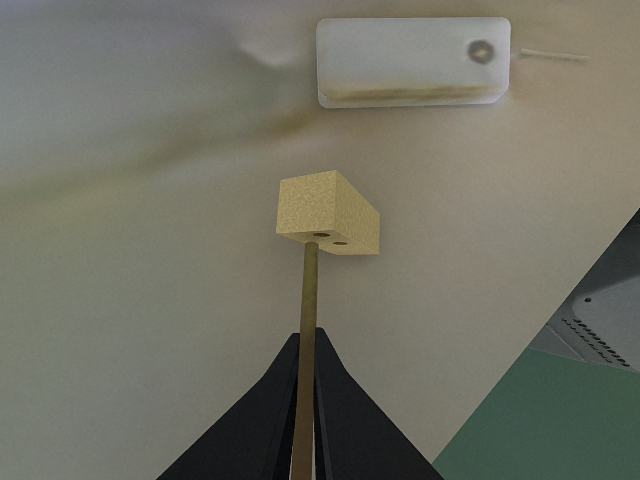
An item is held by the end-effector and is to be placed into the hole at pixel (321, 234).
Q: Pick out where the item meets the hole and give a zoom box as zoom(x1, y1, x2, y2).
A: zoom(270, 210, 370, 310)
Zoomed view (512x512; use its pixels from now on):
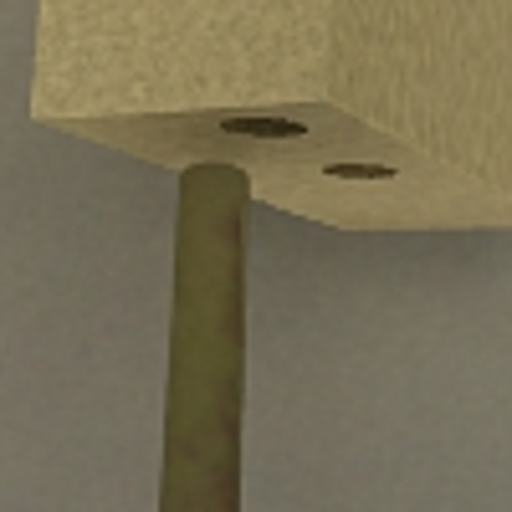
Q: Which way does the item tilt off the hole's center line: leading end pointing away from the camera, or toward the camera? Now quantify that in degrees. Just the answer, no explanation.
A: Away, 19 degrees
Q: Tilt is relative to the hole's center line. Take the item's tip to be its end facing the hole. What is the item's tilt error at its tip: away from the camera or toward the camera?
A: The tip is off by 19° away from the camera.
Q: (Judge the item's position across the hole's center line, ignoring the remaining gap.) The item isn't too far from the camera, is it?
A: Yes, it is.
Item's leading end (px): (214,177)
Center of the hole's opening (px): (263,127)
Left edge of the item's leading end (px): (178,176)
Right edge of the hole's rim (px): (308,130)
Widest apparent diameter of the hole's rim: 89 px
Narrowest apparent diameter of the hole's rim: 19 px
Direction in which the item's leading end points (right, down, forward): [0.02, -0.87, 0.49]
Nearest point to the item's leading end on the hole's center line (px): (261,163)
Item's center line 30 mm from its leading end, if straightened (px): (194,494)
